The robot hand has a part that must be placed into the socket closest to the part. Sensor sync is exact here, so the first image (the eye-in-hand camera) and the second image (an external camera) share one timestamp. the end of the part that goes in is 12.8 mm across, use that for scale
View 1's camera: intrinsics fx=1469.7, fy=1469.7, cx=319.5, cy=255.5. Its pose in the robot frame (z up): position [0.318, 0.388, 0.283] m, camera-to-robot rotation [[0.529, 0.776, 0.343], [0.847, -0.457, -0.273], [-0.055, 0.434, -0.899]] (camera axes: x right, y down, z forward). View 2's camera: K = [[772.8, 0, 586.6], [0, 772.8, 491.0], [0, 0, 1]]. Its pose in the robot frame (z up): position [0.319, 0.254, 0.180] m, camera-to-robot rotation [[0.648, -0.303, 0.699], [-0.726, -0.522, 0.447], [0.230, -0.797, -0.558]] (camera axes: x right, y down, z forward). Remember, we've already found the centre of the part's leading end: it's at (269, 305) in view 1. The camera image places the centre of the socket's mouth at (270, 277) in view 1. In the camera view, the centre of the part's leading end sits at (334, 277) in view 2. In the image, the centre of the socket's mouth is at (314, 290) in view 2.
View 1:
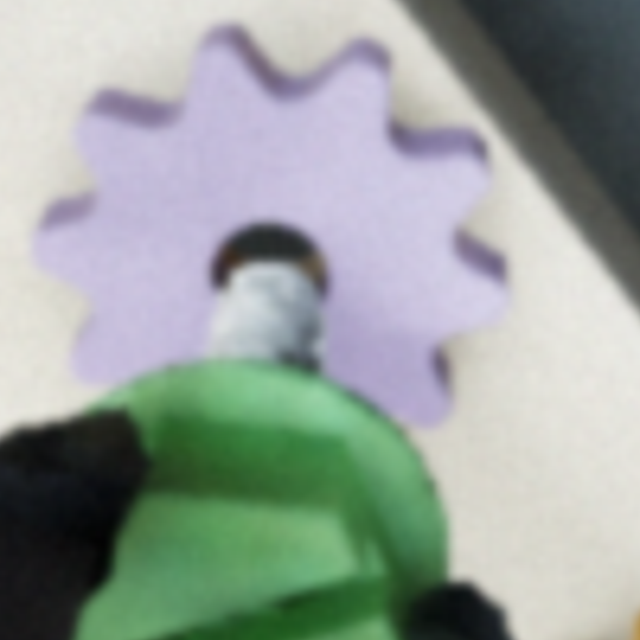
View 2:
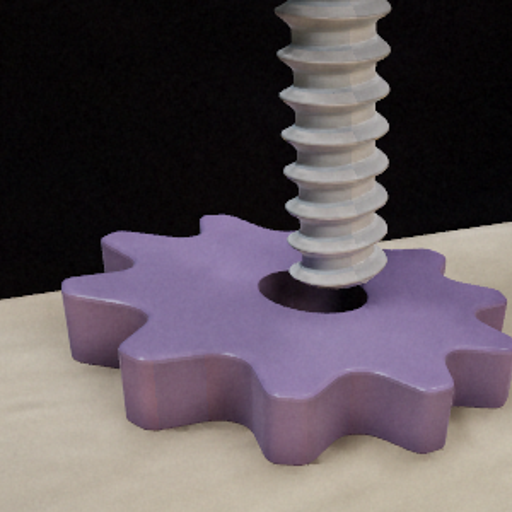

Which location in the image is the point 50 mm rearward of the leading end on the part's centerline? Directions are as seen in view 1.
(228, 563)
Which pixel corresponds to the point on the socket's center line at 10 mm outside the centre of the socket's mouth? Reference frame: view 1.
(262, 320)
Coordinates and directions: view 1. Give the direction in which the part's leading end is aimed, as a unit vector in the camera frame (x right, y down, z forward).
[0.03, -0.38, 0.93]
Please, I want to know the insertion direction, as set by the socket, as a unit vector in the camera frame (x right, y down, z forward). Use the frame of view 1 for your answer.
[0.06, -0.43, 0.90]
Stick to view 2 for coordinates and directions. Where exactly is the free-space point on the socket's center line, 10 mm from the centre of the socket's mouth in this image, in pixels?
(317, 211)
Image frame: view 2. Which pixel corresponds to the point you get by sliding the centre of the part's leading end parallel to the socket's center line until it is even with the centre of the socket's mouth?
(333, 291)
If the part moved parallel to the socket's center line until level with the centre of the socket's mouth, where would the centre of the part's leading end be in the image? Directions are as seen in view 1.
(271, 296)
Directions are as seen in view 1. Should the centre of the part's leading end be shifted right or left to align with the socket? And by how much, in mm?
Left, 0.5 mm
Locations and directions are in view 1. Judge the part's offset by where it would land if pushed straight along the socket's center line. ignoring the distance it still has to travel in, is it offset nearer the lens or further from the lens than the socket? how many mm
further from the lens, 2.3 mm
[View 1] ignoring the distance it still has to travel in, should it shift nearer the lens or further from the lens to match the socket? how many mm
nearer the lens, 2.3 mm
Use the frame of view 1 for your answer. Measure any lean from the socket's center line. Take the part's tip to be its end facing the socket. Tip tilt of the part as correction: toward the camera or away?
As correction, the tip should be tilted 4° toward the camera.
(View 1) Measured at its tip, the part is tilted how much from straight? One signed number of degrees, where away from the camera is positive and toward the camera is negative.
+4°
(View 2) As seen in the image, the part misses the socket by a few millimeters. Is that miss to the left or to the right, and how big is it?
To the right, 2.4 mm
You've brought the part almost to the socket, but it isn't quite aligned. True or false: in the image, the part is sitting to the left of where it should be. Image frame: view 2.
False
